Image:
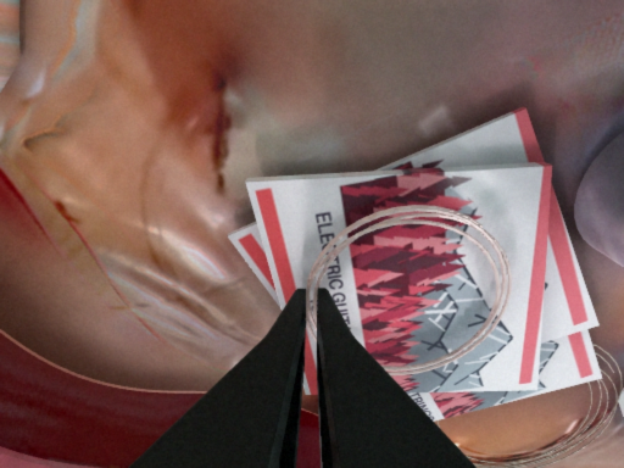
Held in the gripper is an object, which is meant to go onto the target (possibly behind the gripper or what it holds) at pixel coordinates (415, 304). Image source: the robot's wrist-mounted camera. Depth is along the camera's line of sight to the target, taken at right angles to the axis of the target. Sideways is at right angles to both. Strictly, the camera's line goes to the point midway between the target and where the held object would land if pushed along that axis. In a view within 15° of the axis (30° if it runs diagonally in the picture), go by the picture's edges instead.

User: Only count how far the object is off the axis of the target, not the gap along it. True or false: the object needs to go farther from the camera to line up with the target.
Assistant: True
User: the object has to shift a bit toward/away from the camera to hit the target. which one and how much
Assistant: away, 8.9 mm
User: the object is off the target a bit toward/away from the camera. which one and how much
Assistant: toward, 8.9 mm
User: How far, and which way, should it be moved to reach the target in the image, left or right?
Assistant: 1.8 mm right
